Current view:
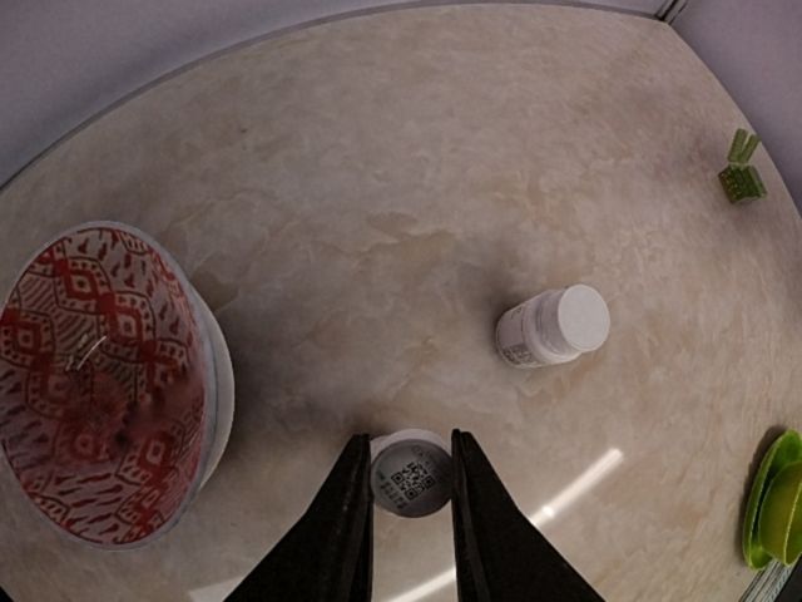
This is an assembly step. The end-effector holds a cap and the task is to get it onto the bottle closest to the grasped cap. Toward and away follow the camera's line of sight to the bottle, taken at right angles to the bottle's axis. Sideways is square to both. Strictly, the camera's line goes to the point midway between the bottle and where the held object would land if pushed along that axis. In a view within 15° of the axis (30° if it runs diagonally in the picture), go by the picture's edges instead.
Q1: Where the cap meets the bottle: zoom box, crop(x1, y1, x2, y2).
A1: crop(290, 350, 520, 580)
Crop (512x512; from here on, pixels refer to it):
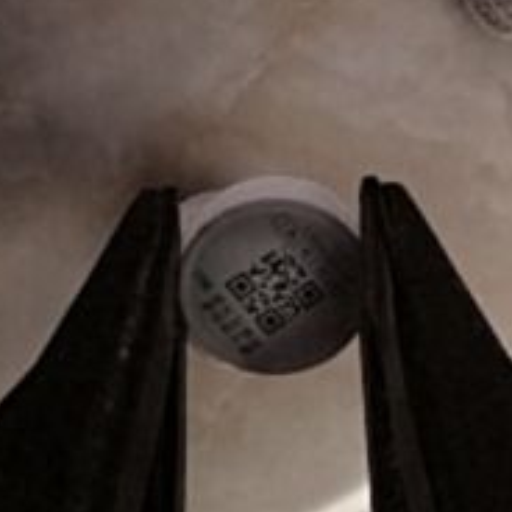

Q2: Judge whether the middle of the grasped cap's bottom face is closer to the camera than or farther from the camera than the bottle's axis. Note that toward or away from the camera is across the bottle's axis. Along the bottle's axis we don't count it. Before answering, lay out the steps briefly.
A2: Leading end at (276, 263), bottle at (249, 310)
Gap along the axis ≈ 19.5 mm
Pushed straight on, it lands at (255, 238)
Its miss has a component of 59.4 px closer to the camera
Scale that way ≈ 5.69 px/mm
Offset = 59.4 / 5.69 = 10.4 mm
Answer: Closer

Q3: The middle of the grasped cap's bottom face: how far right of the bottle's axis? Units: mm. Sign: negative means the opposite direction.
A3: 7.4

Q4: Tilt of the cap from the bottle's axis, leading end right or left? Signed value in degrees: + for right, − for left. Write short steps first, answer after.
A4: Leading end at (276, 263)
10 mm back along its center line: (275, 287)
If it were straight, that would be at (289, 280)
The difference has a component of 15.6 px left
At about 7.71 px/mm, that's 15.6 / 7.71 = 2.0 mm
Its rear end leans asin(2.0 / 10) = 12° that way, so its leading end points right
Answer: 12

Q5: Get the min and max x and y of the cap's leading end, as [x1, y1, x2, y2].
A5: [184, 175, 368, 346]

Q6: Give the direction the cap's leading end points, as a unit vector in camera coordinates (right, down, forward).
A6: [0.05, 0.15, 0.99]

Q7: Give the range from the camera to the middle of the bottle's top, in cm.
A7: 13.8 cm
